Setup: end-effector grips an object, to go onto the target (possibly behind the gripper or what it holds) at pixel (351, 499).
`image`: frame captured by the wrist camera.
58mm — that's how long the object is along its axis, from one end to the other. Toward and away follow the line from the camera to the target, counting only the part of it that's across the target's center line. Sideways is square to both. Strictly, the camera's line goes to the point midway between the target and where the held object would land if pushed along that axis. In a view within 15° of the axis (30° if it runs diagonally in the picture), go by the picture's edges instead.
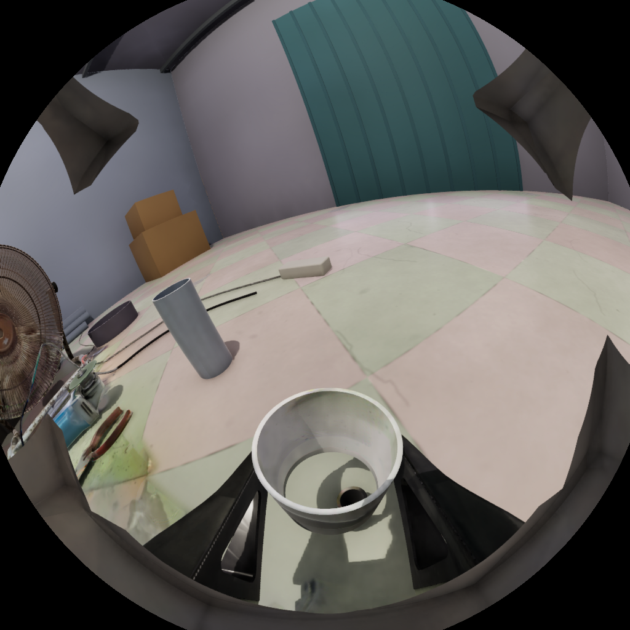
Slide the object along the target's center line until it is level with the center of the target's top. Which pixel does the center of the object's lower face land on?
(335, 495)
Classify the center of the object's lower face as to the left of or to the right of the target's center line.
Left
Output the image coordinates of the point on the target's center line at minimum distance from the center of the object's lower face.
(348, 494)
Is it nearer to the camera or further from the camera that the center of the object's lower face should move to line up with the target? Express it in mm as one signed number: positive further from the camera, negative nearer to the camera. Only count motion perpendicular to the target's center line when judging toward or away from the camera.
-8.4
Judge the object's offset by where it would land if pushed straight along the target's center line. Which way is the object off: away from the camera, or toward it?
away
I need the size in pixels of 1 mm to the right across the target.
1.7
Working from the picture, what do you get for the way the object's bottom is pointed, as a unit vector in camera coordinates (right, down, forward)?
[0.08, 0.87, 0.49]
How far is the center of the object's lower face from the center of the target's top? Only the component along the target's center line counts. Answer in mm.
13.1 mm
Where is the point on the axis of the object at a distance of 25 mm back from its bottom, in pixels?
(329, 474)
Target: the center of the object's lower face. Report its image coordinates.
(330, 489)
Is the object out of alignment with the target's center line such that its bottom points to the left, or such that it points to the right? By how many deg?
10° left
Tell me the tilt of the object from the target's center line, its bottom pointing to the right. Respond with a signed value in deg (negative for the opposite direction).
-10
